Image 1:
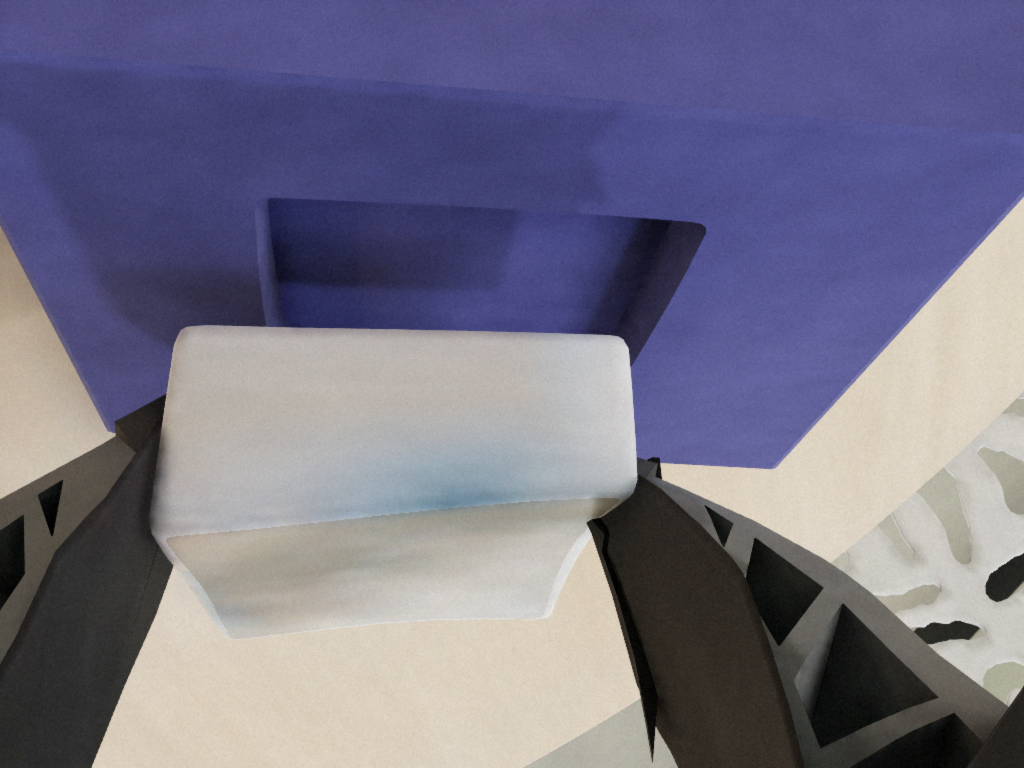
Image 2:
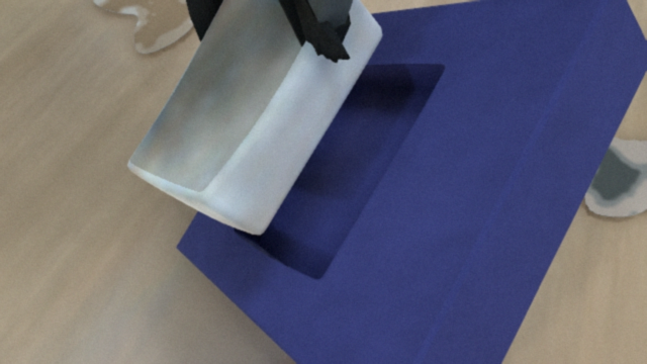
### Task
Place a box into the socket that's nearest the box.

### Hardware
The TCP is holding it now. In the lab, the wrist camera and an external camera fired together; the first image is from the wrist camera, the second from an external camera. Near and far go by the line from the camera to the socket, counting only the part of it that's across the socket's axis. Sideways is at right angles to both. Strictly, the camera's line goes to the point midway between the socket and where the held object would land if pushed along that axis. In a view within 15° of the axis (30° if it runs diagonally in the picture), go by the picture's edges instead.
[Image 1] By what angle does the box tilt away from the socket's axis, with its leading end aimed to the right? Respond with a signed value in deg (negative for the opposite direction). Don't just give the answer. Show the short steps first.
Leading end at (401, 428)
20 mm back along its center line: (396, 573)
If it were straight, that would be at (393, 574)
The difference has a component of 3.2 px to the right
At about 7.89 px/mm, that's 3.2 / 7.89 = 0.4 mm
Its tail end leans asin(0.4 / 20) = 1° that way, so its leading end points to the left
Answer: -1
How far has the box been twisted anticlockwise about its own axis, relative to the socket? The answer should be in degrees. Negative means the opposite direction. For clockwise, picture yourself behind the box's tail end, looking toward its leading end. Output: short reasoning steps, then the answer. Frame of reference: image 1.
Across its leading end, its midline runs from (208, 422) to (589, 433)
Matched to the socket, that would run from (207, 420) to (589, 435)
So it's rolled about 1° anticlockwise
Answer: 1
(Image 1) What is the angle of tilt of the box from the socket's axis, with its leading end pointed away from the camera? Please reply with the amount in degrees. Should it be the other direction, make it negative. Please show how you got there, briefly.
If it were straight, the box would be seen about 69° from end-on
It's seen about 68° from end-on
Its tail end leans 69 - 68 = 1° nearer to the camera, so its leading end points further from the camera
Answer: 1
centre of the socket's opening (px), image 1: (460, 330)
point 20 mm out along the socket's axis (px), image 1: (455, 465)
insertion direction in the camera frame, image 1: [0.02, -0.92, 0.40]
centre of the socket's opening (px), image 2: (325, 157)
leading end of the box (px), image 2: (276, 126)
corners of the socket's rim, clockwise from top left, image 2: (329, 63), (448, 63), (320, 292), (230, 230)
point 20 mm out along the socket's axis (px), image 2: (275, 120)
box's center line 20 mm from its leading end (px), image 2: (221, 84)
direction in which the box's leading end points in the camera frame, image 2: [0.66, 0.48, 0.58]
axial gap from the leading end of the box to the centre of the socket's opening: 15.1 mm
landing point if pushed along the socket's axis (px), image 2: (312, 153)
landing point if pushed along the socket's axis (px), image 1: (407, 326)
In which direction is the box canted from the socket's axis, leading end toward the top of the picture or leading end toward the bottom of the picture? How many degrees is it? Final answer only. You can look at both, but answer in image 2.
down, 1 deg
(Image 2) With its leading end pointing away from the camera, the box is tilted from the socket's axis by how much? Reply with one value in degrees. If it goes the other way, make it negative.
1
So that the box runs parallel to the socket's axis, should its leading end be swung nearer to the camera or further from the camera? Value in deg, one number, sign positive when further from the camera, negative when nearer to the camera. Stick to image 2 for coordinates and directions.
-1
